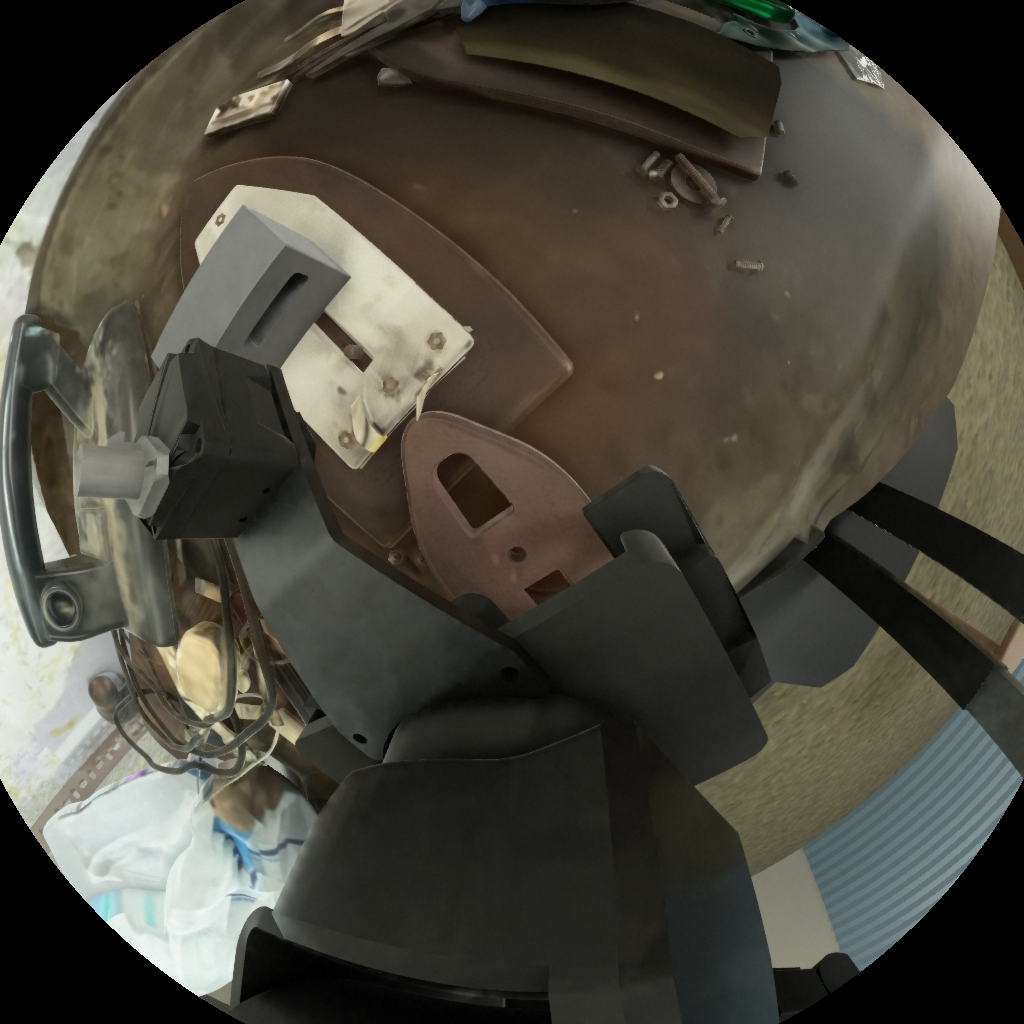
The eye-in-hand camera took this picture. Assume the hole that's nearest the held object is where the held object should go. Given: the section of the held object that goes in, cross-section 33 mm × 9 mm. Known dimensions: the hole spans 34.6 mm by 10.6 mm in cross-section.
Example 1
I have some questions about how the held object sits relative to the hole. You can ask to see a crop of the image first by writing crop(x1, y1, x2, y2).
crop(190, 100, 680, 590)
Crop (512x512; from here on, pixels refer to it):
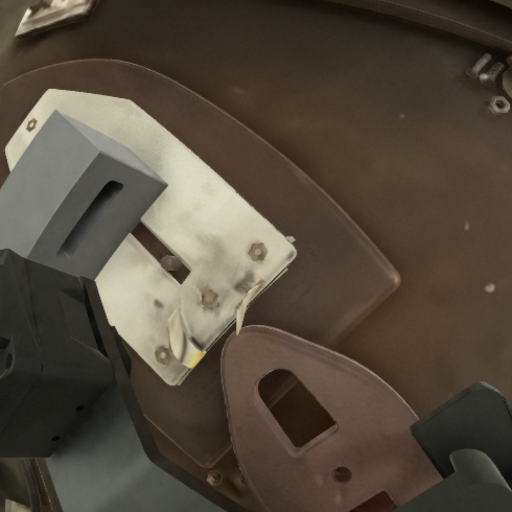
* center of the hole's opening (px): (88, 220)
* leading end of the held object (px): (234, 331)
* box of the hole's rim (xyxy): [53, 178, 125, 258]
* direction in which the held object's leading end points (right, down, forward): [-0.58, -0.77, -0.26]
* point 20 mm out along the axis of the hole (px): (119, 253)
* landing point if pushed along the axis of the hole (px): (123, 219)
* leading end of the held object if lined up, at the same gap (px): (209, 345)
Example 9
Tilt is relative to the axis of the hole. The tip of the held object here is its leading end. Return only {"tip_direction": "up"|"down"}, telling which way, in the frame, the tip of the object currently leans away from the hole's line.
{"tip_direction": "up"}
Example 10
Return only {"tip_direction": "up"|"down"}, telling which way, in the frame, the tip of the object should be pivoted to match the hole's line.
{"tip_direction": "down"}
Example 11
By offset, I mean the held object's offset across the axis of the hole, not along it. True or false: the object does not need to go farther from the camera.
True
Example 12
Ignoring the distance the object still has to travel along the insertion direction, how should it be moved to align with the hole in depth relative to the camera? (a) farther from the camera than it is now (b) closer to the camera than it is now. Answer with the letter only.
b
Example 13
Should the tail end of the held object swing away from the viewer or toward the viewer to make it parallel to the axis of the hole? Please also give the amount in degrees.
4° toward
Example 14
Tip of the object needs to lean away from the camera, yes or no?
Yes
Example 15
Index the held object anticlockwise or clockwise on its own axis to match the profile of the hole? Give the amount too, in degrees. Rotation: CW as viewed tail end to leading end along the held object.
1° anticlockwise
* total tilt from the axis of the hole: 8°
